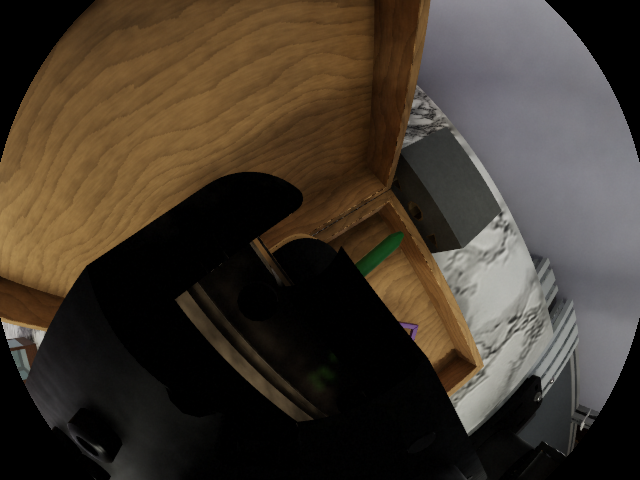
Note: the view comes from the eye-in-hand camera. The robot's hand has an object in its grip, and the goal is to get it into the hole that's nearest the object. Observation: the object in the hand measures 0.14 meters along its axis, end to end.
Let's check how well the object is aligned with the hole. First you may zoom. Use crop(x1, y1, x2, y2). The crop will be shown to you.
crop(350, 180, 450, 280)
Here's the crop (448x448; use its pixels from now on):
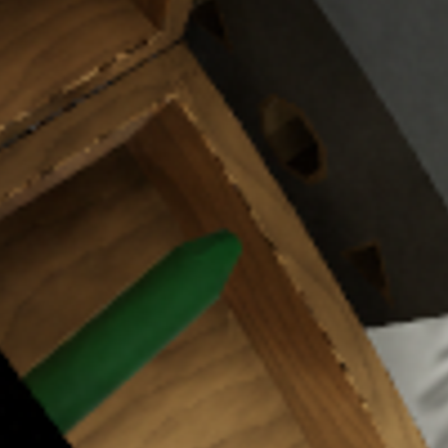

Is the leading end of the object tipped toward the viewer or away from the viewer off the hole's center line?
away

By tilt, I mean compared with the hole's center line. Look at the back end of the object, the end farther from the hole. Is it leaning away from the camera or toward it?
Toward it

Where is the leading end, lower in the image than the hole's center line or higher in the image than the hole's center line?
lower

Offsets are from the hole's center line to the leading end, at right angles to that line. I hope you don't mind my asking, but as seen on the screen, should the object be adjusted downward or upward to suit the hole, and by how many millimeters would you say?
Upward, 6.4 mm

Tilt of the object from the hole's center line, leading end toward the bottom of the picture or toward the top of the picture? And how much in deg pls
up, 6°
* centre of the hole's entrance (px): (291, 140)
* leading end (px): (231, 239)
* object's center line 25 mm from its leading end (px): (100, 355)
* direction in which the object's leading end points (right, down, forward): [0.78, -0.58, 0.24]
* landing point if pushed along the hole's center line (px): (314, 181)
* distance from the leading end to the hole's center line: 6.5 mm
